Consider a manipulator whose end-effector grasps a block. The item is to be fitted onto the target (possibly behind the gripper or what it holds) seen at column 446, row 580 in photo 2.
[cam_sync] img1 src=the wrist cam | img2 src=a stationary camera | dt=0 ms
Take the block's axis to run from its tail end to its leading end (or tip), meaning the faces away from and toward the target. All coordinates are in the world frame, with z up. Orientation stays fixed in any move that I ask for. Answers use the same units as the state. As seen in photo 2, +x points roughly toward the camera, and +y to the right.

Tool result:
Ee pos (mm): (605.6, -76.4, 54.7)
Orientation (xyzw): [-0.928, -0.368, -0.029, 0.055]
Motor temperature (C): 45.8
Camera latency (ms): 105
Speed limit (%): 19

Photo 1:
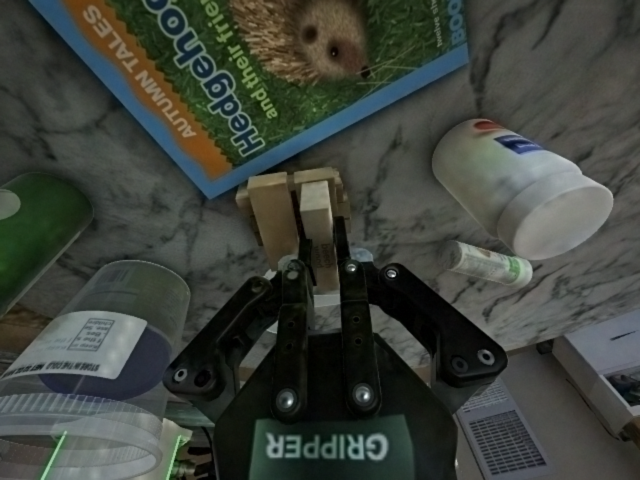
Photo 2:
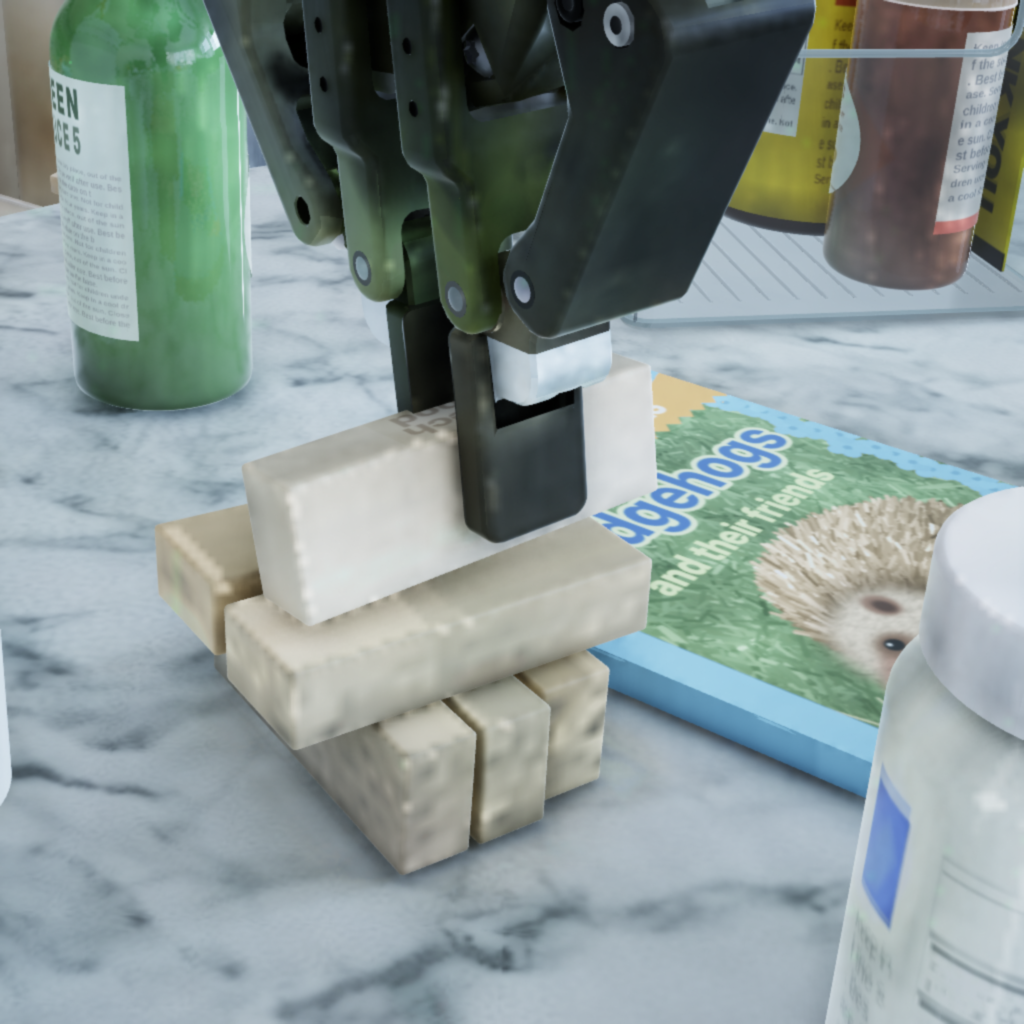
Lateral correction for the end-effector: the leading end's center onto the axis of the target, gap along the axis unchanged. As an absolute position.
(608.4, -79.9, 54.7)
